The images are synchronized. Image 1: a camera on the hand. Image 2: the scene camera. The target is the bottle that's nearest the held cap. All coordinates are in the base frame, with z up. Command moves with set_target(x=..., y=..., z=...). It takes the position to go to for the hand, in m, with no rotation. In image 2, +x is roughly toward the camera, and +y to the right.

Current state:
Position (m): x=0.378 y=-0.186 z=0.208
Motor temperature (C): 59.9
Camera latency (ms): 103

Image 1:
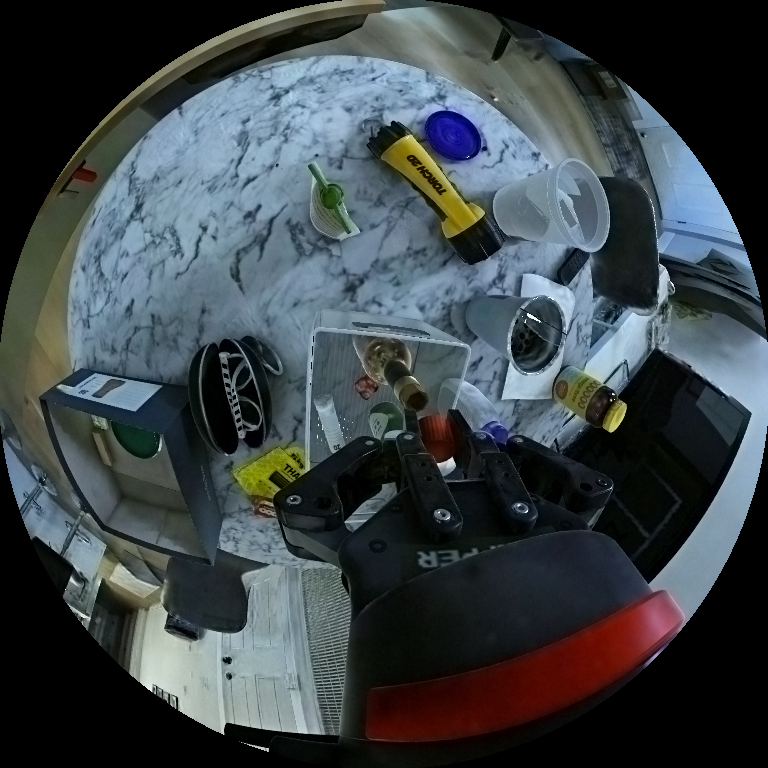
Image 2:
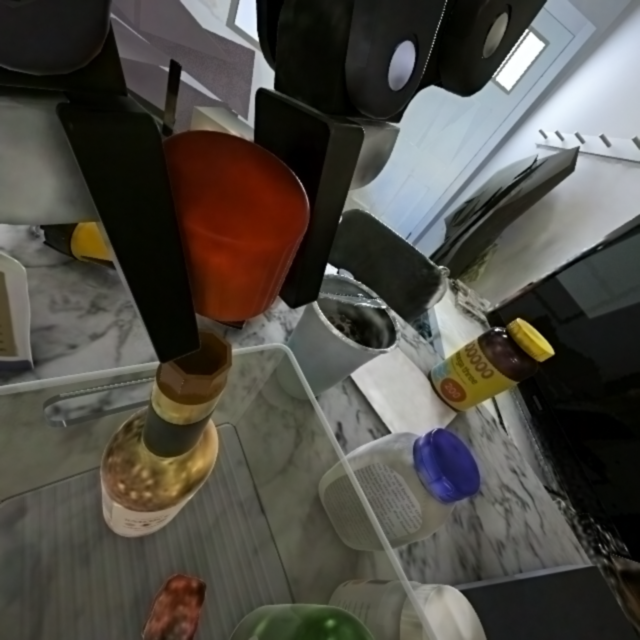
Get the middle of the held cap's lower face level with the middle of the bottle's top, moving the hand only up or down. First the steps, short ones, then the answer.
Now at x=0.378 y=-0.186 z=0.208
Move by x=0.000 y=0.000 z=-0.032
x: 0.378 + 0.000 = 0.378
y: -0.186 + 0.000 = -0.186
z: 0.208 - 0.032 = 0.176
Answer: set_target(x=0.378, y=-0.186, z=0.176)

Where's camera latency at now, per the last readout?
103 ms

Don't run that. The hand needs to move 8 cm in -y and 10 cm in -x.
set_target(x=0.278, y=-0.266, z=0.208)
